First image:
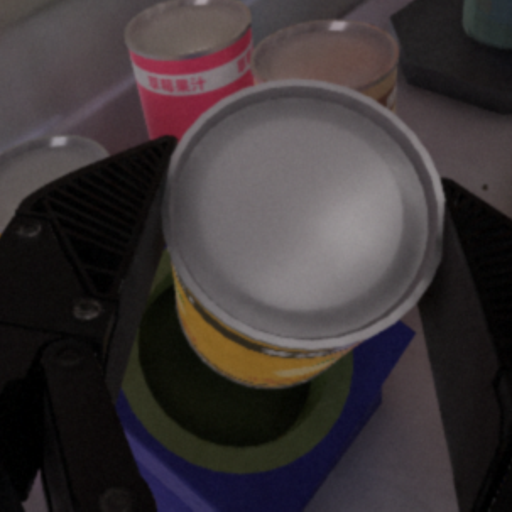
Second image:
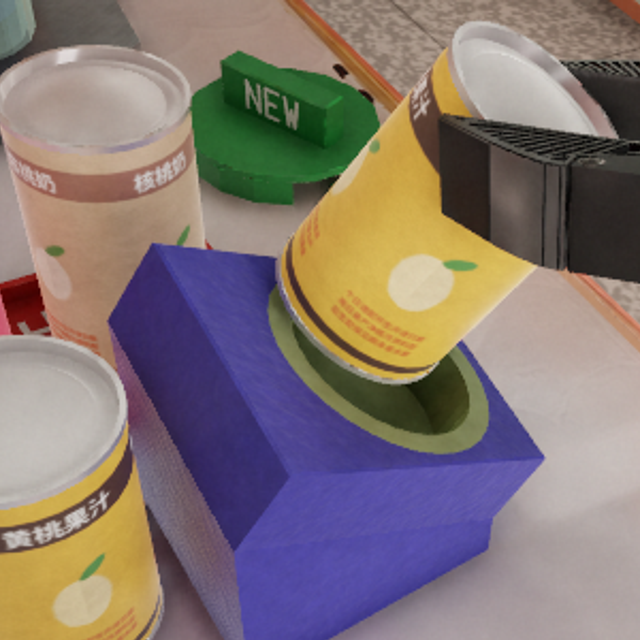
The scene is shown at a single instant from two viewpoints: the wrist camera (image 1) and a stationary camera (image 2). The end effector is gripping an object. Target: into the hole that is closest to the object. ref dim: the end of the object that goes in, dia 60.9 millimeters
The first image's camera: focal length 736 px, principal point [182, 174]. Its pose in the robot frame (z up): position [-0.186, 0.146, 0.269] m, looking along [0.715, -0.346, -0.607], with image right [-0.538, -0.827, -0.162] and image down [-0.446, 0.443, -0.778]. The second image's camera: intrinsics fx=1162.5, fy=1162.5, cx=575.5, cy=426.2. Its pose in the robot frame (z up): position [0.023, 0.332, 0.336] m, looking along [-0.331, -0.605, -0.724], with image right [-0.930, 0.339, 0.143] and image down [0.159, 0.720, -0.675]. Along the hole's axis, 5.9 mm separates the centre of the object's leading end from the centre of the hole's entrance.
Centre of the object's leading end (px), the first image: [266, 294]
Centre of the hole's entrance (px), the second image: [384, 358]
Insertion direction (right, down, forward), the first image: [-0.13, 0.45, 0.88]
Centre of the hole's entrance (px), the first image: [235, 343]
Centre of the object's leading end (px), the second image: [361, 304]
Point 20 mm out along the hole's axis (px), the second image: [417, 313]
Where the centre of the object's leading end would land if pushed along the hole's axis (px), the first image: [262, 299]
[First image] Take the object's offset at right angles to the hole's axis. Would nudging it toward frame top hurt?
Yes
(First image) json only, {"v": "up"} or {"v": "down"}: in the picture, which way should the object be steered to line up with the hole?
{"v": "down"}
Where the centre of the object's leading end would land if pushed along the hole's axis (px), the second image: [352, 317]
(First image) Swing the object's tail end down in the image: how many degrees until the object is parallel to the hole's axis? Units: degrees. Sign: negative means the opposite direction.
-6
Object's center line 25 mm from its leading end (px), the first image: [273, 277]
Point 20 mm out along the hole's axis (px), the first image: [248, 327]
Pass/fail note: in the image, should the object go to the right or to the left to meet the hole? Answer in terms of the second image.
To the right
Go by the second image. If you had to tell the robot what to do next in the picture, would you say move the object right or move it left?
I'd say move it right.
